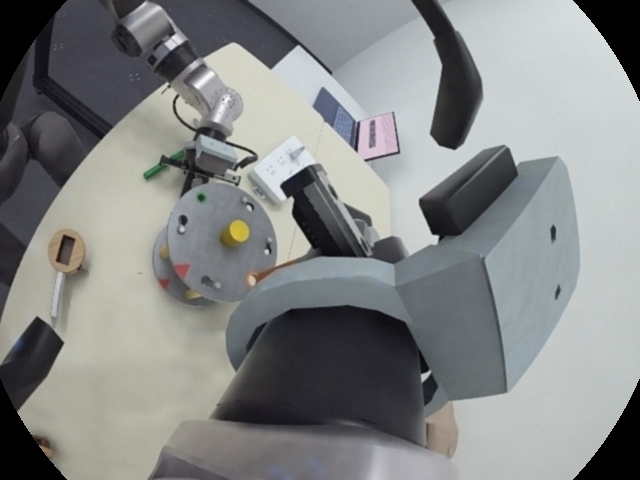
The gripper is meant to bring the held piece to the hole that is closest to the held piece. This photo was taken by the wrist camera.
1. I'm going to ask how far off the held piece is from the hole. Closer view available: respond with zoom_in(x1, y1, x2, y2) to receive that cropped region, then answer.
zoom_in(210, 230, 310, 330)
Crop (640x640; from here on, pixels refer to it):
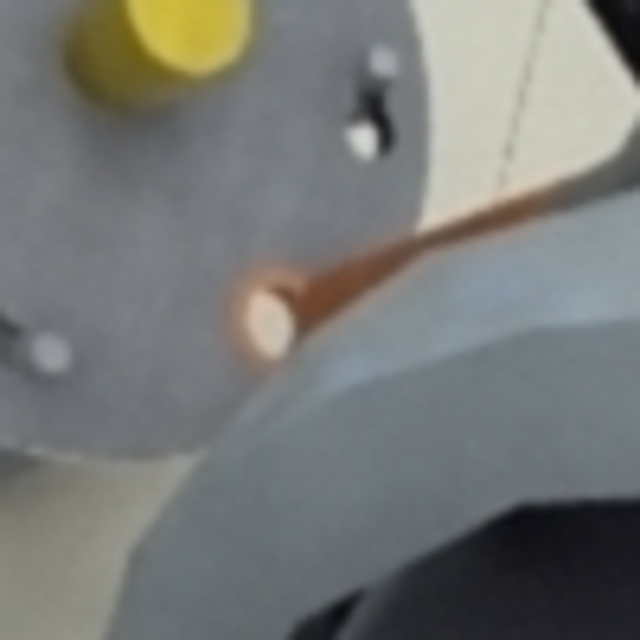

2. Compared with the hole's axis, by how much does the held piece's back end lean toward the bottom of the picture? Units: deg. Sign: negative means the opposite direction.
-1

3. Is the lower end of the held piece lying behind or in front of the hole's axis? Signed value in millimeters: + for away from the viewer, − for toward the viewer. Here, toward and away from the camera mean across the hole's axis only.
-4
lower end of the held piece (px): (319, 312)
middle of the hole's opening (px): (278, 321)
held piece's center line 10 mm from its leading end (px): (352, 300)
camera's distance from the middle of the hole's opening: 26.7 cm
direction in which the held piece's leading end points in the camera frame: [-0.71, 0.30, 0.64]
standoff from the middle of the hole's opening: 20 mm
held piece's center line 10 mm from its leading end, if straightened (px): (353, 302)
